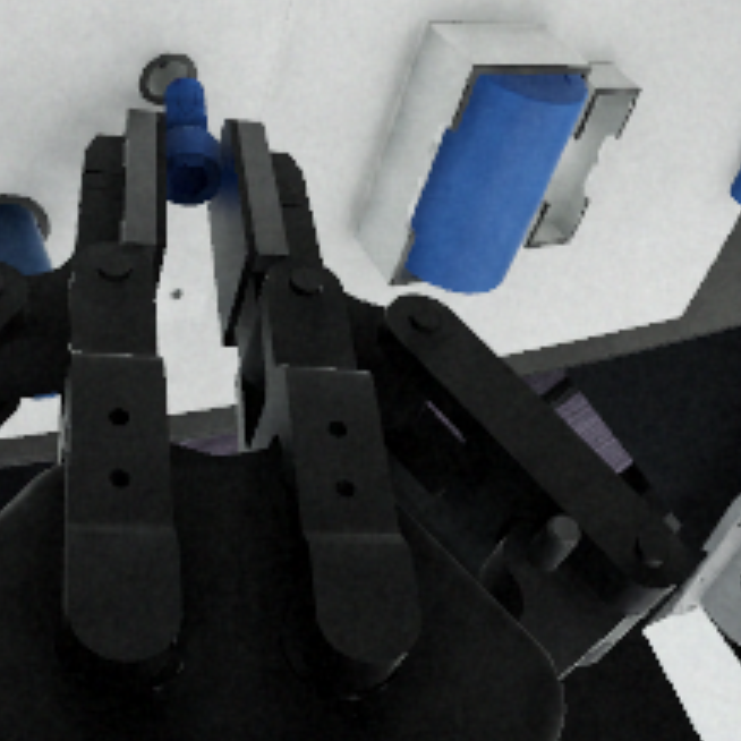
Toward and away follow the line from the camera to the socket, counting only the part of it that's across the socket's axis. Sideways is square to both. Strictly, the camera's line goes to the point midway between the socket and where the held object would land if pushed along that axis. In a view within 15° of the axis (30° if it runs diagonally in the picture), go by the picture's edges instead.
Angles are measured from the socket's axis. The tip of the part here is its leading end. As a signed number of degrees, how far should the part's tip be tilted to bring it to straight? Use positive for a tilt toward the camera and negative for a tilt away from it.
+10°
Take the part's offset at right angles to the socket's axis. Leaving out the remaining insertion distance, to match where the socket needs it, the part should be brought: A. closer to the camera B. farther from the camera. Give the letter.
A
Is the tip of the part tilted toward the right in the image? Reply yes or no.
yes
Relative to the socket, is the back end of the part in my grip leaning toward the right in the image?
No
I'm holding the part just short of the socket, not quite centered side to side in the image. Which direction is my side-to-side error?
Rightward.
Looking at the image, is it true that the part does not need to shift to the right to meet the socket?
Yes
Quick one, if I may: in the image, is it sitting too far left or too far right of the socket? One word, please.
right
